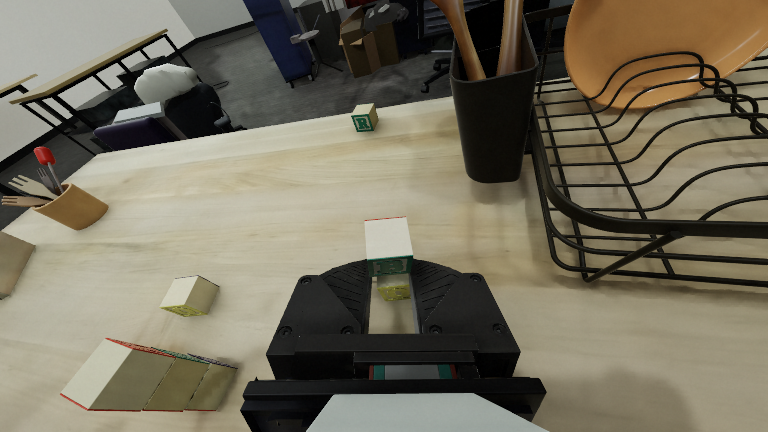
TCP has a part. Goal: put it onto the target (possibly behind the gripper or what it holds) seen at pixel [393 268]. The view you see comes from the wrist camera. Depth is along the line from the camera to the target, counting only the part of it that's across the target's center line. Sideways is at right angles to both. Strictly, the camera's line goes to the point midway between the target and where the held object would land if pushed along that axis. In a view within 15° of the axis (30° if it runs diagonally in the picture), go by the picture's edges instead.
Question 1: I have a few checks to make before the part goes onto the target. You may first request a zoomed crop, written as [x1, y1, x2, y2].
[340, 220, 440, 320]
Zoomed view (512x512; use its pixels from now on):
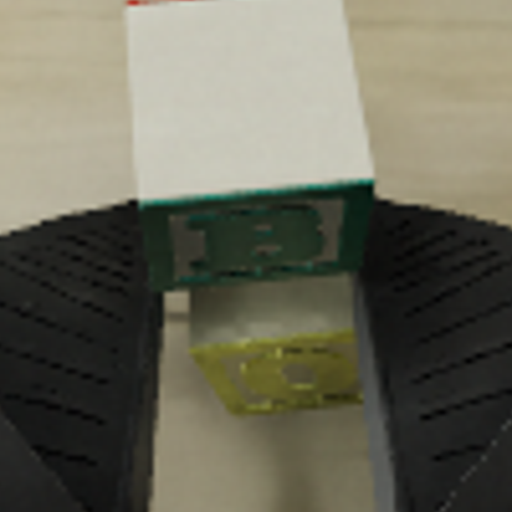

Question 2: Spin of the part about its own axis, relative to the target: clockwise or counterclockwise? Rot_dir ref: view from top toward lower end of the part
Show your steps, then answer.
Across its lower end, its midline runs from (146, 195) to (343, 175)
Matched to the target, that would run from (145, 188) to (344, 182)
So it's rolled about 4° counterclockwise
Answer: counterclockwise

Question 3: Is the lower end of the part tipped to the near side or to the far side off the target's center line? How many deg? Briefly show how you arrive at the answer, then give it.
Lower end at (245, 185)
20 mm back along its center line: (244, 120)
If it were straight, that would be at (211, 113)
The difference has a component of 19.0 px to the near side
At about 6.12 px/mm, that's 19.0 / 6.12 = 3.1 mm
Its top leans asin(3.1 / 20) = 9° that way, so its lower end points to the far side
Answer: far side, 9°

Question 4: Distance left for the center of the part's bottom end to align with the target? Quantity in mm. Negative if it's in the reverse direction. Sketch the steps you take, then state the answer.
Lower end at (245, 185), target at (276, 250)
Gap along the axis ≈ 20.3 mm
Pushed straight on, it lands at (274, 248)
Its miss has a component of 0.5 px left
Scale that way ≈ 6.33 px/mm
Offset = 0.5 / 6.33 = 0.1 mm
Answer: -0.1

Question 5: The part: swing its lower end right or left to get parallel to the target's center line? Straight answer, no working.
right

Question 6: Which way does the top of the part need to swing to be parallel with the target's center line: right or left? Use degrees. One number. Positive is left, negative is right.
10

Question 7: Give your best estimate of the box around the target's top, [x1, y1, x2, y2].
[185, 154, 377, 352]

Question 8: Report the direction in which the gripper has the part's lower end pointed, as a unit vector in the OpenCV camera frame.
[0.02, 0.56, 0.83]

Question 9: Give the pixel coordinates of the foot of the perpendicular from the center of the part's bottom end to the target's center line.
(246, 187)
